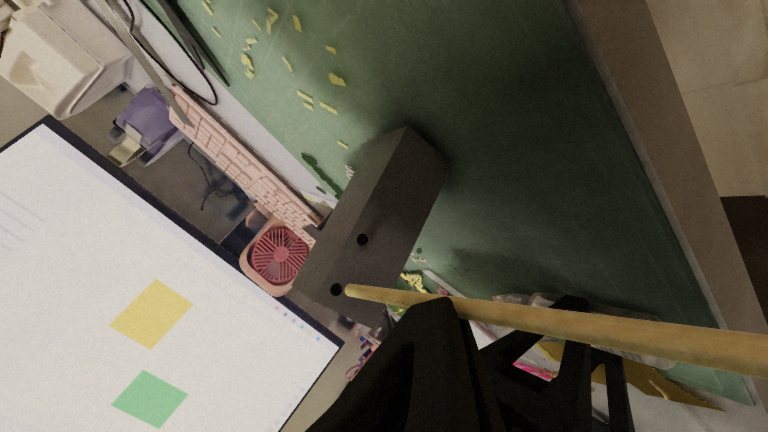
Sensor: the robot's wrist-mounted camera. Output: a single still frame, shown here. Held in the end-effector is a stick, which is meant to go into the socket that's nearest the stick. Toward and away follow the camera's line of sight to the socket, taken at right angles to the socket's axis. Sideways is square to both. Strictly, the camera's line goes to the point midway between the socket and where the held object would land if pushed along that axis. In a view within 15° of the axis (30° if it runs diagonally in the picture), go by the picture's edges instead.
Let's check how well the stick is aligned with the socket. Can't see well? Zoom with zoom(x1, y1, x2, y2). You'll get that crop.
zoom(290, 230, 390, 330)
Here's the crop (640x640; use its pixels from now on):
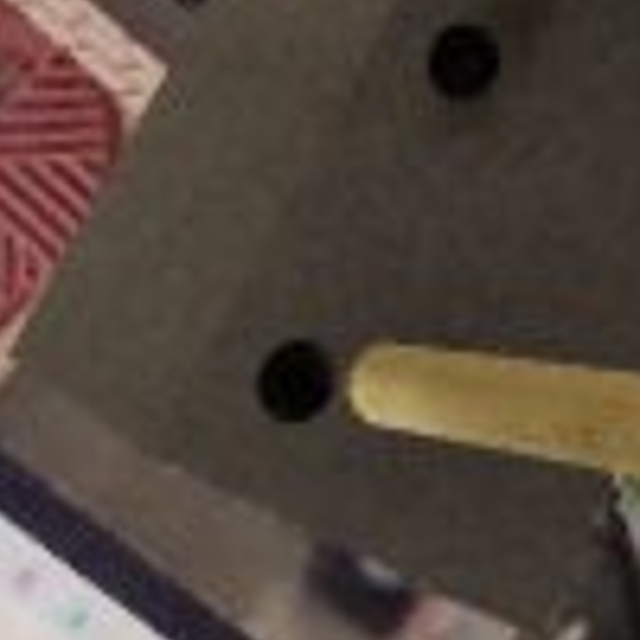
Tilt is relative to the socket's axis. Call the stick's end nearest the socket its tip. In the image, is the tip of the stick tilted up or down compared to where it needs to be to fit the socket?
down
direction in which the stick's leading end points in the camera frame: [-0.52, 0.12, 0.84]
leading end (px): (382, 383)
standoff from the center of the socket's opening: 13.7 mm
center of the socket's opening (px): (297, 381)
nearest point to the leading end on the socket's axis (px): (372, 421)
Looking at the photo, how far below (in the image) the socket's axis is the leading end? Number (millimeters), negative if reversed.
-2.5
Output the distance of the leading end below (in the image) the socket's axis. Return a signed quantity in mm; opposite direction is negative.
-2.5
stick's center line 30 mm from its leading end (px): (613, 420)
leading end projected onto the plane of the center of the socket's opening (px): (306, 346)
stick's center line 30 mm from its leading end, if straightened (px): (601, 489)
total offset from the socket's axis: 2.6 mm
